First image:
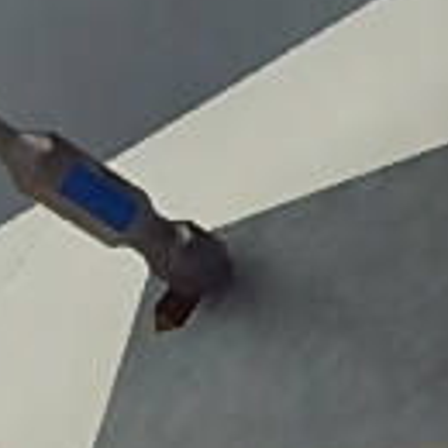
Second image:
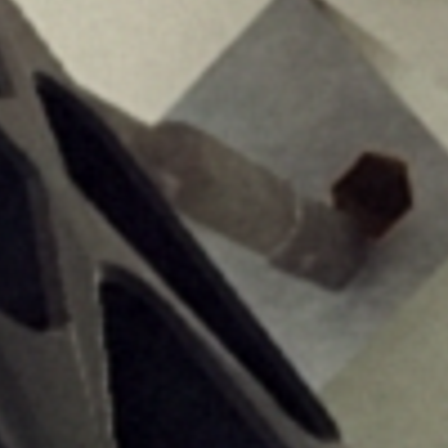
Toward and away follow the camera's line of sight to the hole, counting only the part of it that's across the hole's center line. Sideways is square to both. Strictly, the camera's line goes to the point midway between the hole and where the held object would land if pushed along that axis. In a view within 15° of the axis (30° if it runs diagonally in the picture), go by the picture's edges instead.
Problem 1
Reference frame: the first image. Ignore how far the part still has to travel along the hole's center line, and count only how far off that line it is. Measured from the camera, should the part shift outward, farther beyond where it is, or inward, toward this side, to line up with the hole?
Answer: Outward

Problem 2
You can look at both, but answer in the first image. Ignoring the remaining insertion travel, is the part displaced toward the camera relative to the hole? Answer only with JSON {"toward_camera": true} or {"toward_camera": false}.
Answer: {"toward_camera": true}

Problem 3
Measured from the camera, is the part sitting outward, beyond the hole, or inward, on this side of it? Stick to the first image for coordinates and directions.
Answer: Inward

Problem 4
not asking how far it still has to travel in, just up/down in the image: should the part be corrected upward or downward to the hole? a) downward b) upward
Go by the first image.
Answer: a

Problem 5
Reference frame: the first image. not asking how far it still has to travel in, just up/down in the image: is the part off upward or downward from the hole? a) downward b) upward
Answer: b
